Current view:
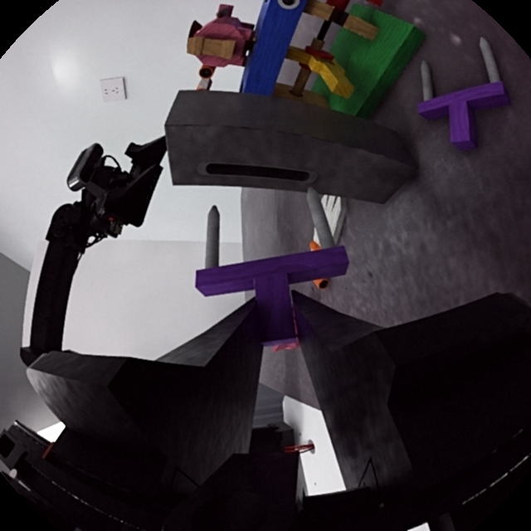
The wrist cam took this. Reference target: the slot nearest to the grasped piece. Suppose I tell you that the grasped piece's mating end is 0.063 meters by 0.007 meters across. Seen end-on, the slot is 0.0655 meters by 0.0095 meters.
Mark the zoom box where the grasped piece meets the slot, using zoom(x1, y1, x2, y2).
zoom(130, 130, 380, 380)
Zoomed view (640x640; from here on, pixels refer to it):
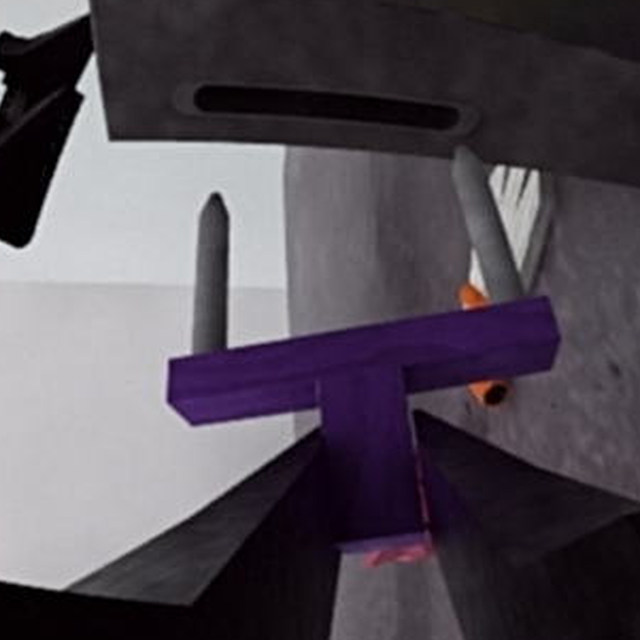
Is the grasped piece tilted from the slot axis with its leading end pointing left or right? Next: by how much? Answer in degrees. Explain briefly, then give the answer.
Leading end at [336, 170]
50 mm back along its center line: [361, 373]
If it were straight, that would be at [356, 387]
The difference has a component of 6.6 px right
At about 5.61 px/mm, that's 6.6 / 5.61 = 1.2 mm
Its back end leans asin(1.2 / 50) = 1° that way, so its leading end points left
Answer: Left, 1 degree
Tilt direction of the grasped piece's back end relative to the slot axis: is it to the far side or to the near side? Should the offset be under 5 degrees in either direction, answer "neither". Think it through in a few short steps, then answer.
Leading end at [336, 170]
50 mm back along its center line: [361, 373]
If it were straight, that would be at [356, 387]
The difference has a component of 11.6 px to the near side
At about 1.71 px/mm, that's 11.6 / 1.71 = 6.8 mm
Its back end leans asin(6.8 / 50) = 8° that way, so its leading end points to the far side
Answer: Near side
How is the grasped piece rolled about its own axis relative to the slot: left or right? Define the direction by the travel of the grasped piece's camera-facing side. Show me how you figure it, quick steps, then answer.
Across its leading end, its midline runs from [208, 196] to [469, 148]
Matched to the slot, that would run from [200, 162] to [461, 181]
So it's rolled about 21° left
Answer: Left
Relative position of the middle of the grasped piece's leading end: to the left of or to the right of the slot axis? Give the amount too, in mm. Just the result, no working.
Left, 0.3 mm
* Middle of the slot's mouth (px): [331, 106]
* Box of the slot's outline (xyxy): [193, 84, 466, 132]
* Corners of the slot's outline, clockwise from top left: [193, 84], [466, 108], [452, 132], [193, 112]
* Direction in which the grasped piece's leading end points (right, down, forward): [-0.10, -0.87, 0.48]
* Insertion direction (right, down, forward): [-0.08, -0.93, 0.36]
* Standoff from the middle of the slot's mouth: 19.2 mm
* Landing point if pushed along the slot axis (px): [331, 108]
